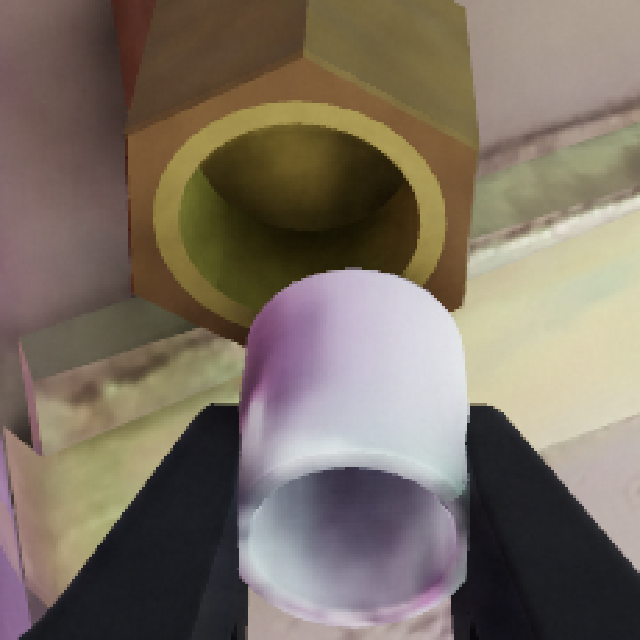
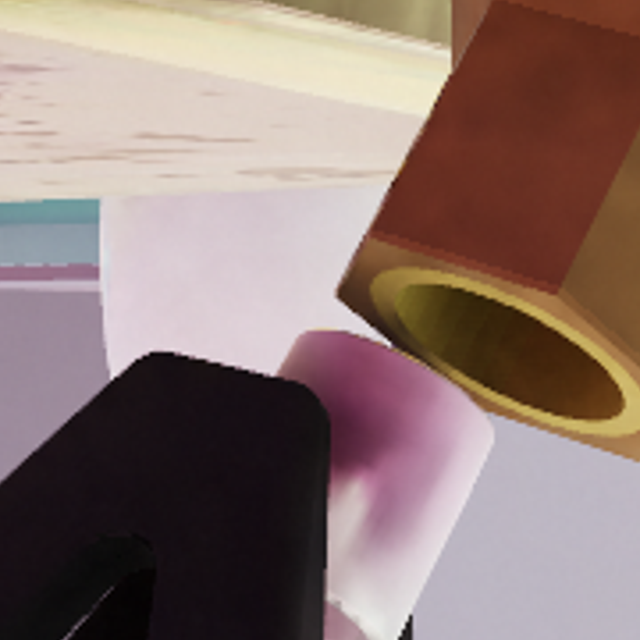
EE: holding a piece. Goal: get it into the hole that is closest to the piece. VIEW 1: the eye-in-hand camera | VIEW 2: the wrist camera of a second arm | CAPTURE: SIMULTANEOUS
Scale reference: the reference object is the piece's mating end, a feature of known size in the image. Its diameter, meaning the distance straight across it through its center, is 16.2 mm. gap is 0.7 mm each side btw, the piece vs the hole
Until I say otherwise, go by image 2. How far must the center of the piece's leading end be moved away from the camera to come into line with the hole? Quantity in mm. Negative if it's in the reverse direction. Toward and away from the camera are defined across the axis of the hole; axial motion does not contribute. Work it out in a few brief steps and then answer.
Image 2: leading end at (396, 386), hole at (508, 353)
Image 1: leading end at (354, 350), hole at (299, 224)
Let g be the gap along the axis, d the offset away from image 2's camera, and s the offset to the right in image 2
s ≈ -5.9 mm
In image 2 it looks 5.7 mm out along the axis: 0.94 g + 0.33 d = 5.7
In image 1 it looks 4.6 mm across the axis (right is positive): 0.91 d + 0.42 s = 4.6
Solving: g = 3.3 mm, d = 7.8 mm
Answer: -7.8
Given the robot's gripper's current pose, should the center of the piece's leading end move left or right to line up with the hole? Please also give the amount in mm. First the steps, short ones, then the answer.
Leading end at (396, 386), hole at (508, 353)
Gap along the axis ≈ 3.3 mm
Pushed straight in, it lands at (417, 347)
Its miss has a component of 84.3 px left
Scale that way ≈ 14.28 px/mm
Offset = 84.3 / 14.28 = 5.9 mm
Answer: Right, 5.9 mm
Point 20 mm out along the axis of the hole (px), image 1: (286, 425)
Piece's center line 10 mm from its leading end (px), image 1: (353, 453)
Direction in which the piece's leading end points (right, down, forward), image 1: [0.03, -0.49, 0.87]
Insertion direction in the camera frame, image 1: [0.03, -0.48, 0.88]
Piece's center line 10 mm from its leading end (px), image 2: (332, 507)
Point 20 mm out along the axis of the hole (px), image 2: (381, 605)
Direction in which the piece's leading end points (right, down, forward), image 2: [0.46, -0.81, 0.37]
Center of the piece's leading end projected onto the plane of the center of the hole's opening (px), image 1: (354, 320)
